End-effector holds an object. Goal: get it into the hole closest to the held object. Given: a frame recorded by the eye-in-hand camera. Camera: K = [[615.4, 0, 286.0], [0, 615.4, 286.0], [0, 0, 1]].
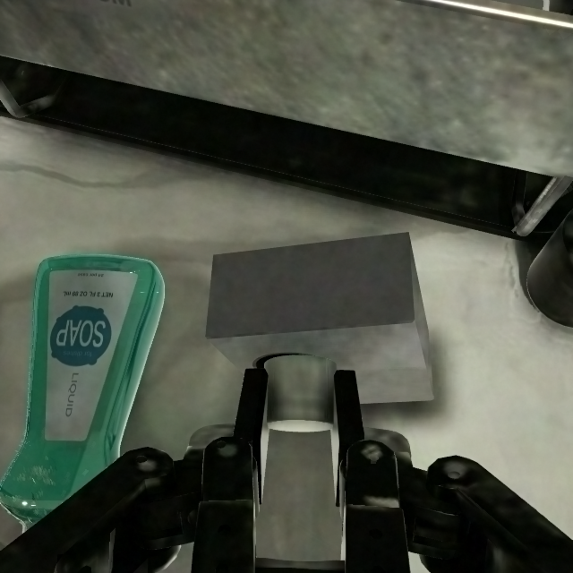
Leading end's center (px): [300, 364]
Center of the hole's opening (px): [291, 366]
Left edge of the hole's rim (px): [255, 365]
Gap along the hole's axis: 5.2 mm
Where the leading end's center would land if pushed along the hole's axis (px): [300, 349]

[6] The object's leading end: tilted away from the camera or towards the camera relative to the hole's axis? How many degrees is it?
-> 4° towards

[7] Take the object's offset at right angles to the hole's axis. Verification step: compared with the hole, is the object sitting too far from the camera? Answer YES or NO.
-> NO

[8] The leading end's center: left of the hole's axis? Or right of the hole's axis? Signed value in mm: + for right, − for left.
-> +3.0

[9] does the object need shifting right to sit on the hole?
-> no
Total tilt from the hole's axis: 4°
